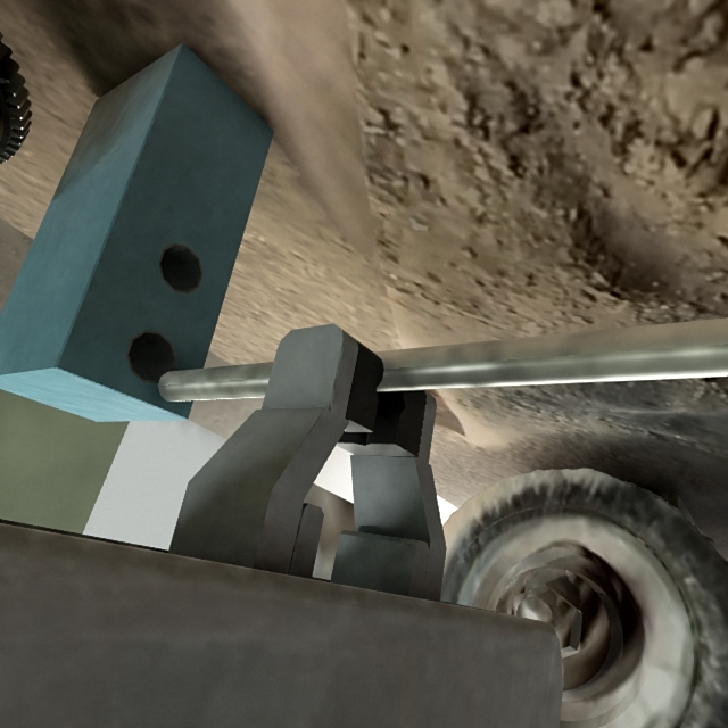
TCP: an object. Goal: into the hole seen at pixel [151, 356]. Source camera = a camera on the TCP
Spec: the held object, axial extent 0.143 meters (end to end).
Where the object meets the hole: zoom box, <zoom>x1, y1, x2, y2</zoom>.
<zoom>70, 280, 260, 470</zoom>
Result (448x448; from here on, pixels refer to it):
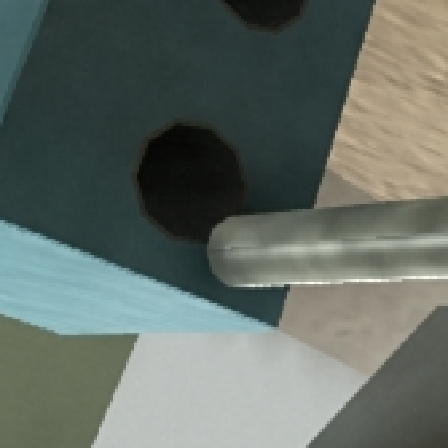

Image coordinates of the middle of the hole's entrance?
(192, 181)

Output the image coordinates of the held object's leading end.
(238, 251)

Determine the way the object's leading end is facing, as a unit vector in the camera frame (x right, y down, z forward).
[-0.81, 0.07, 0.59]

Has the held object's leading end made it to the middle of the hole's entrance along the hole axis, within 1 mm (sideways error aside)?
yes

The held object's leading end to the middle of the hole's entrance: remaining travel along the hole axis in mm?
0.6 mm

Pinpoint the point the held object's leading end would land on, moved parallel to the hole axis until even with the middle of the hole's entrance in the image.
(235, 251)

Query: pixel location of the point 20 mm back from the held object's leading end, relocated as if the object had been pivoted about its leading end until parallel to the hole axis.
(340, 243)

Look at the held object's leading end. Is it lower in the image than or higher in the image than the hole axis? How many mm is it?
9.1 mm lower

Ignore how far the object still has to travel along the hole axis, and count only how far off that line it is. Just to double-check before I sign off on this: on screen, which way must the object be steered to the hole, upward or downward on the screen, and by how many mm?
Upward, 9.1 mm

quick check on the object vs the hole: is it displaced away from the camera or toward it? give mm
away from the camera, 4.9 mm
